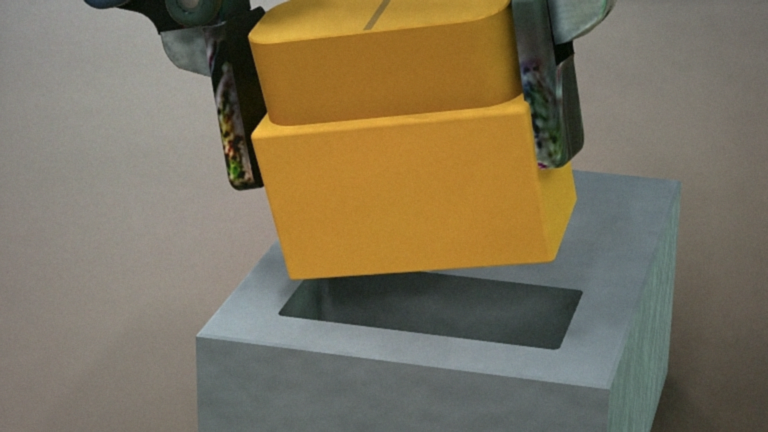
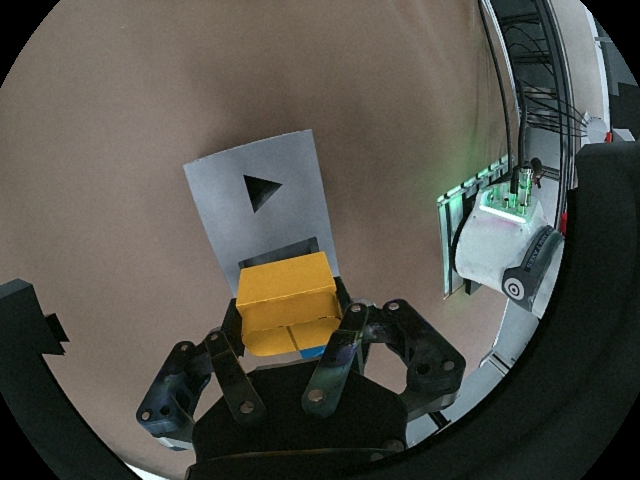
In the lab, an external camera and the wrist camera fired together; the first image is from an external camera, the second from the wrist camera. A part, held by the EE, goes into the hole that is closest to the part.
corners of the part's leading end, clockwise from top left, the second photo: x=240, y=268, x=324, y=250, x=330, y=282, x=254, y=298
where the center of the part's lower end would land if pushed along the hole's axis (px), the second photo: x=282, y=266
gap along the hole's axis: 15.8 mm
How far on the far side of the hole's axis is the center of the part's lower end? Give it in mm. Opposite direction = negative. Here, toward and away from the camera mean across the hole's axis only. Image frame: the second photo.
-0.5
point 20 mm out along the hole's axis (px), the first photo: x=434, y=222
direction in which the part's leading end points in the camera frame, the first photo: [0.21, 0.89, 0.42]
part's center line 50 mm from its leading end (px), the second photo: x=292, y=329
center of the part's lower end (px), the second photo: x=286, y=276
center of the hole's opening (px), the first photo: x=432, y=302
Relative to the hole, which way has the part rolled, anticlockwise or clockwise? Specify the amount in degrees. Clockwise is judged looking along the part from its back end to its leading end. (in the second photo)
0°
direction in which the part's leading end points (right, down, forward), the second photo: [-0.16, -0.52, 0.84]
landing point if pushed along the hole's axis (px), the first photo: x=432, y=301
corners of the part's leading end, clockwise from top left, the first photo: x=326, y=216, x=578, y=197, x=554, y=262, x=288, y=280
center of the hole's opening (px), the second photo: x=282, y=267
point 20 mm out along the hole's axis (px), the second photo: x=288, y=279
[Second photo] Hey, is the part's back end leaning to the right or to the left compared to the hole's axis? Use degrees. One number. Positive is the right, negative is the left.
-12
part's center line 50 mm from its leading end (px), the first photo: x=388, y=36
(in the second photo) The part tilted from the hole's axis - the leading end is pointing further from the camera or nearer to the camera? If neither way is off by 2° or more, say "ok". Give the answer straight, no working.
nearer
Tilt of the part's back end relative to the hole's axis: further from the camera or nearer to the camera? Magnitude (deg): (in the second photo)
further, 6°
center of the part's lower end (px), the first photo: x=434, y=238
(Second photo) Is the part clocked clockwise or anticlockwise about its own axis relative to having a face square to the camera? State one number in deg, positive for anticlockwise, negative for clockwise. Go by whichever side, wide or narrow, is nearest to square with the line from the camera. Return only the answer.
+10
